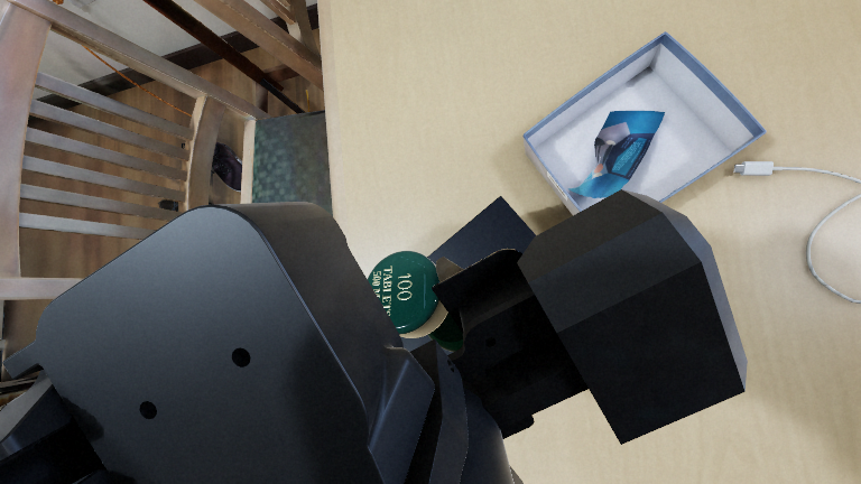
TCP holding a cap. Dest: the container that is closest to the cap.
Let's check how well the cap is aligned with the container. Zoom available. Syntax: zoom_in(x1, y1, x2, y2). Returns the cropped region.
zoom_in(320, 180, 500, 360)
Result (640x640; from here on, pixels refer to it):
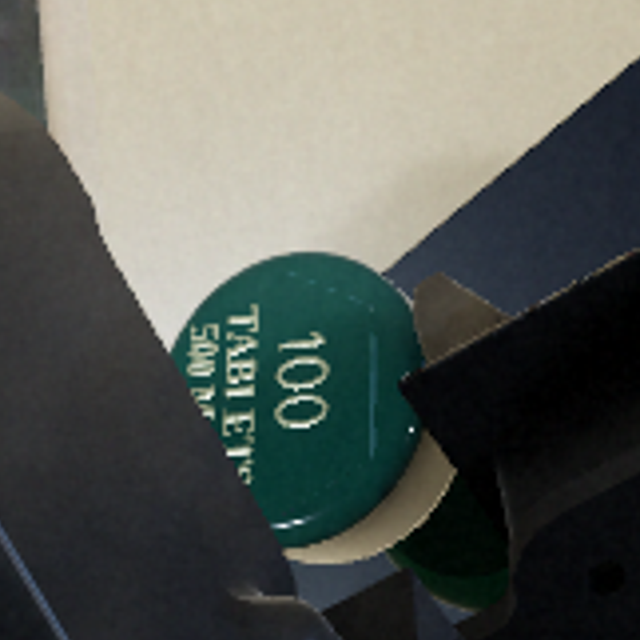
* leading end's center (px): (337, 421)
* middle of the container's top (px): (461, 478)
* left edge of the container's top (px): (367, 476)
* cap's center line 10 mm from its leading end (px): (307, 405)
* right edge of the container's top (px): (557, 480)
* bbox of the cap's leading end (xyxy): [214, 288, 469, 564]
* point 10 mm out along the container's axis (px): (446, 482)
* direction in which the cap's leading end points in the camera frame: [0.37, 0.34, 0.86]
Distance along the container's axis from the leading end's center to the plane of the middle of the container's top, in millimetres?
Hard to tell when looking along the axis: about 21 to 44 mm. A side view would help.
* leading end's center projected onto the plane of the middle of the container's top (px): (396, 416)
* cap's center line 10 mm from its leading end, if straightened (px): (314, 423)
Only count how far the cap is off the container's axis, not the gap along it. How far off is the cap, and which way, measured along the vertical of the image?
10 mm toward the top
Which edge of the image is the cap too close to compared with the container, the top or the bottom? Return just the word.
top
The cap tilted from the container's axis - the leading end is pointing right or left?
right
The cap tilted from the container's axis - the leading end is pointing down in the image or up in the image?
down
